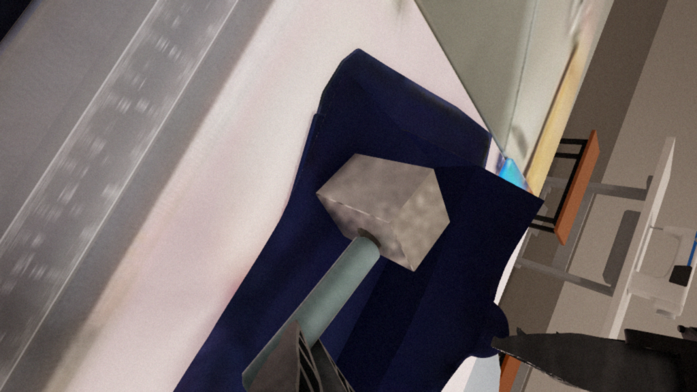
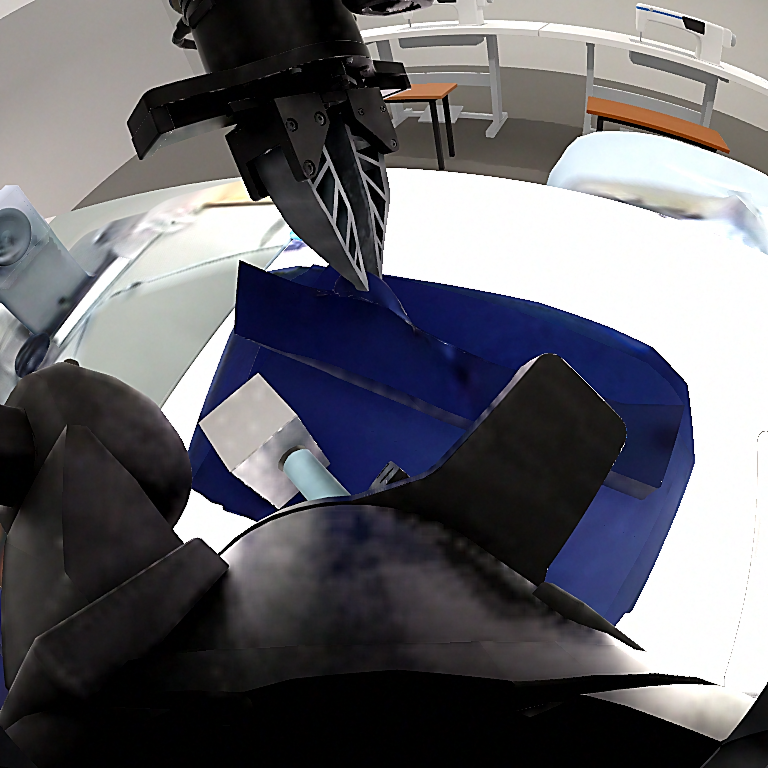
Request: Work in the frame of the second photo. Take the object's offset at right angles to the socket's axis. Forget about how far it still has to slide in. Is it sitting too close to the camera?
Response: Yes
